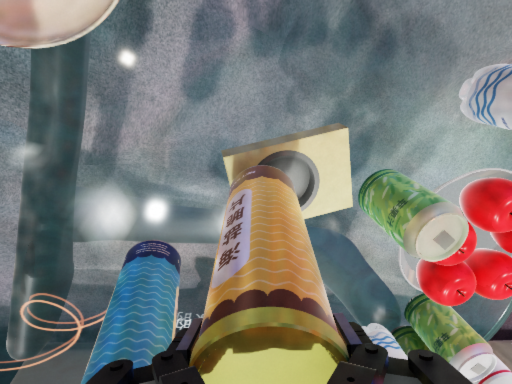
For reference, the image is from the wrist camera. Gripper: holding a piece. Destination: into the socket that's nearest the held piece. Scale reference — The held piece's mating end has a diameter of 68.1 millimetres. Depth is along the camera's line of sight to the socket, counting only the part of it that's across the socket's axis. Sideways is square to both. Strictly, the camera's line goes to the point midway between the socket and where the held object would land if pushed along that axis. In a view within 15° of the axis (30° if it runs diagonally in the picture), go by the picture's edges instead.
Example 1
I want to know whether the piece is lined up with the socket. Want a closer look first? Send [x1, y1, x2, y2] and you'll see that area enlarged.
[140, 74, 450, 384]
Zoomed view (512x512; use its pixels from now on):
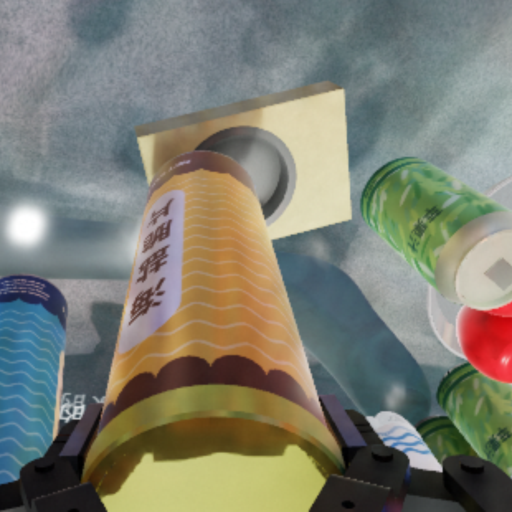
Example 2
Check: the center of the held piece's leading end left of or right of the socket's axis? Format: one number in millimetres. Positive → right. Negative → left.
-27
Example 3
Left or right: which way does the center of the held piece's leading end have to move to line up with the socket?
right
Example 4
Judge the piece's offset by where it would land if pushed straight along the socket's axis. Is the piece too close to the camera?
Yes.
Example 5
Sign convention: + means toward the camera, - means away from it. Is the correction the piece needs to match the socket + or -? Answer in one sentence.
The correction is -.
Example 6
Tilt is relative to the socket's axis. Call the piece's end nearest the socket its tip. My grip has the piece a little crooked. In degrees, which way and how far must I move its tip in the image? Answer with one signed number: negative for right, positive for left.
8°
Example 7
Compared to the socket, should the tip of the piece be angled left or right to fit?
Left.
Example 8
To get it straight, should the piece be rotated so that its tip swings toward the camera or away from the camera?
Toward the camera
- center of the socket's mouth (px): (239, 184)
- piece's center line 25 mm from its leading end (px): (202, 219)
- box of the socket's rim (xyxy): [188, 134, 288, 230]
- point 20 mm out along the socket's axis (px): (247, 196)
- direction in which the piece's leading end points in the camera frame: [0.00, -0.39, 0.92]
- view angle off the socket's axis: 27°
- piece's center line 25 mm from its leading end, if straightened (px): (210, 220)
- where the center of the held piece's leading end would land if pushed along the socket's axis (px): (193, 183)
